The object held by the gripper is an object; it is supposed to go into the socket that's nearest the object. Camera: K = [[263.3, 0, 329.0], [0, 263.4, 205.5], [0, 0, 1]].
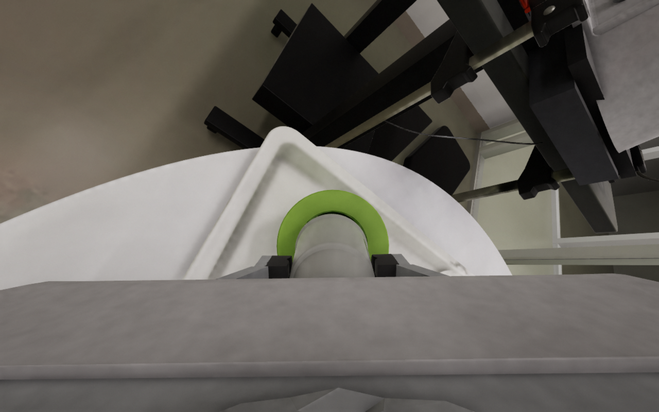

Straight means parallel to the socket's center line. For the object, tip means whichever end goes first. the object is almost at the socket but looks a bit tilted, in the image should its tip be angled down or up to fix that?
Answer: its tip should be angled down.

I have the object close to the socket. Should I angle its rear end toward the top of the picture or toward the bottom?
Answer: Top

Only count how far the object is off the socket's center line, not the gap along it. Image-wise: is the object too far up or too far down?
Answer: Too far down
